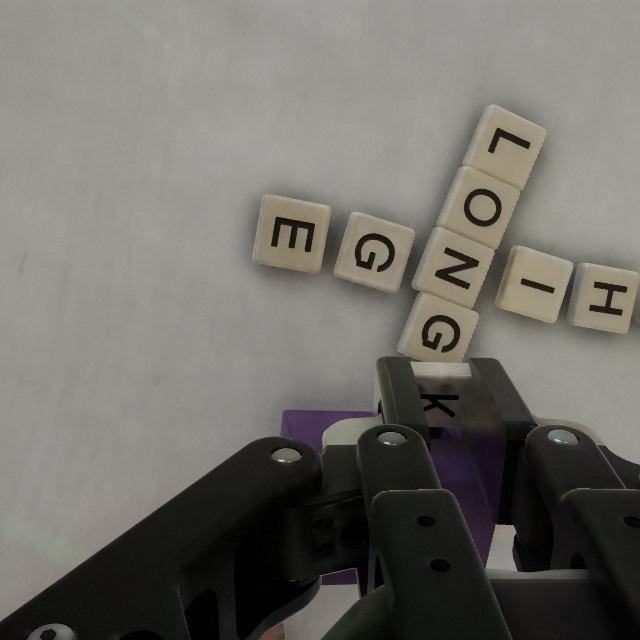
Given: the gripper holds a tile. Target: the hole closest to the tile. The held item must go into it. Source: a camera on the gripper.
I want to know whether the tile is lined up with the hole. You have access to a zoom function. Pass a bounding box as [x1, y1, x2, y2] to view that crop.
[270, 290, 520, 540]
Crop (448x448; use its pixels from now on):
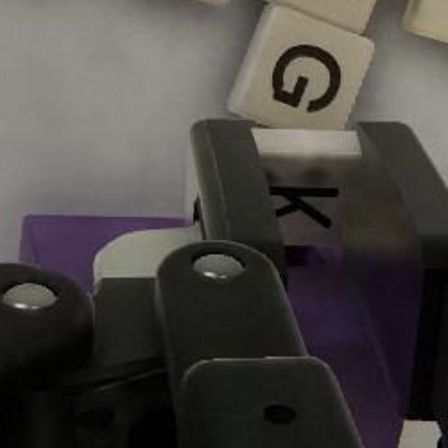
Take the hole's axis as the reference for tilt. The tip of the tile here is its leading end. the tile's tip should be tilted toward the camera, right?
yes
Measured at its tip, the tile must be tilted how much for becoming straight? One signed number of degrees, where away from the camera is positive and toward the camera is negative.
-26°
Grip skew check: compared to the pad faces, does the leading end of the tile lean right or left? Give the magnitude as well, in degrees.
0°
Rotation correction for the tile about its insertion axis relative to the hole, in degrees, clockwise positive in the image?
-10
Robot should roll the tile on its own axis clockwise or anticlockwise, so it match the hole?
anticlockwise
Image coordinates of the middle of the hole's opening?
(244, 252)
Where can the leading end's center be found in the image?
(281, 234)
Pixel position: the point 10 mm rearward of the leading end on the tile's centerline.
(290, 188)
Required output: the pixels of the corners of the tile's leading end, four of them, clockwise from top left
(211, 218), (349, 223), (353, 250), (212, 246)
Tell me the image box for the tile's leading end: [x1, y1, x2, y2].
[211, 218, 353, 250]
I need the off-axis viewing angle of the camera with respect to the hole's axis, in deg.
63°
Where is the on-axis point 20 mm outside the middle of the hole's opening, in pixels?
(267, 119)
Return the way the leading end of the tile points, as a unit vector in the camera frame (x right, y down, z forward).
[-0.01, 0.71, 0.70]
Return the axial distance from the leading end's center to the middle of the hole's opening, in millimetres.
3.5 mm
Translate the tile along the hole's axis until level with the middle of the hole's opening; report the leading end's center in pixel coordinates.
(277, 256)
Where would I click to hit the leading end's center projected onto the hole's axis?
(248, 229)
